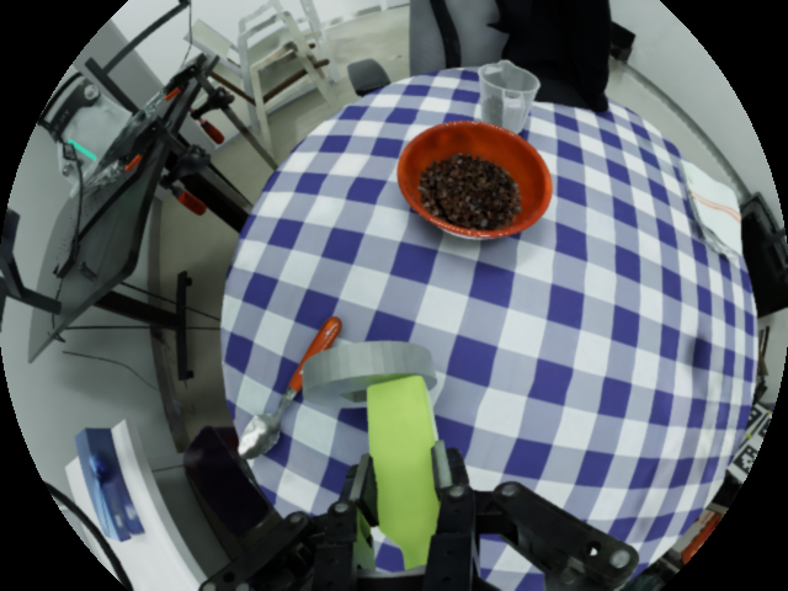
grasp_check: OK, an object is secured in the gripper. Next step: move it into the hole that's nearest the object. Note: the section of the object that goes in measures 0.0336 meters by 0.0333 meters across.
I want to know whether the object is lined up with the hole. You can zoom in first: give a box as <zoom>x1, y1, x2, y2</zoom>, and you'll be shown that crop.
<zoom>190, 231, 550, 591</zoom>
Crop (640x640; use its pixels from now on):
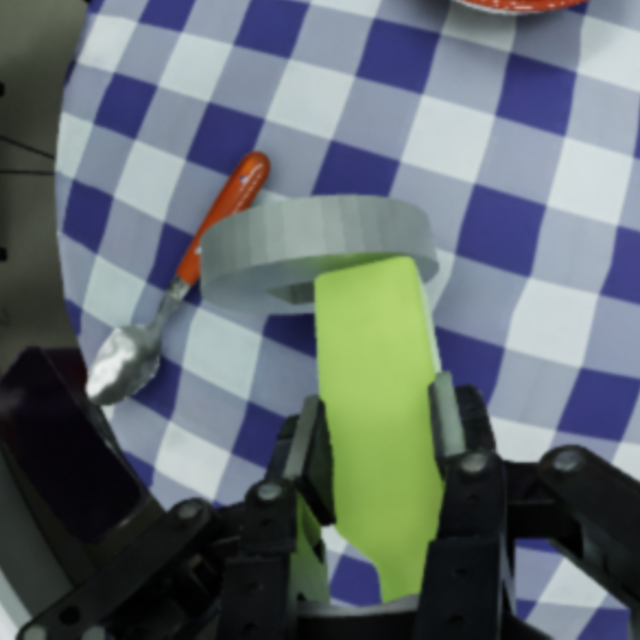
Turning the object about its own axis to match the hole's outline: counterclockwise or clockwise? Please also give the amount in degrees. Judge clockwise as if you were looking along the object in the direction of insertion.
clockwise, 1°
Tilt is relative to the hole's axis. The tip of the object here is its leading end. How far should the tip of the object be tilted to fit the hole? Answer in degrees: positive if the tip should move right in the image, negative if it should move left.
-3°
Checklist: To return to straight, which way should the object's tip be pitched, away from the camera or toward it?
The tip should be pitched 15° toward the camera.
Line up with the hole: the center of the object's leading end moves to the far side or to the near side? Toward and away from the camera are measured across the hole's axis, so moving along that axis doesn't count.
far side
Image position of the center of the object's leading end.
(373, 284)
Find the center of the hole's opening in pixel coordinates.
(321, 291)
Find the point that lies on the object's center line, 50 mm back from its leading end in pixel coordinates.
(390, 425)
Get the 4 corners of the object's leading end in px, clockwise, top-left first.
(312, 272), (410, 250), (426, 293), (342, 311)
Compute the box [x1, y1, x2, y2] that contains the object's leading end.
[312, 250, 426, 311]
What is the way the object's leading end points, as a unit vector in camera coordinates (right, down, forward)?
[-0.09, -0.66, 0.75]
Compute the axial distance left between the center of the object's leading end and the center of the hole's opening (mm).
4.1 mm
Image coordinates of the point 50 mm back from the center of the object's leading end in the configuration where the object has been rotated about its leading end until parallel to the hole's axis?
(396, 427)
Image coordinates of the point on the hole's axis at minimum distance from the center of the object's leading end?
(322, 301)
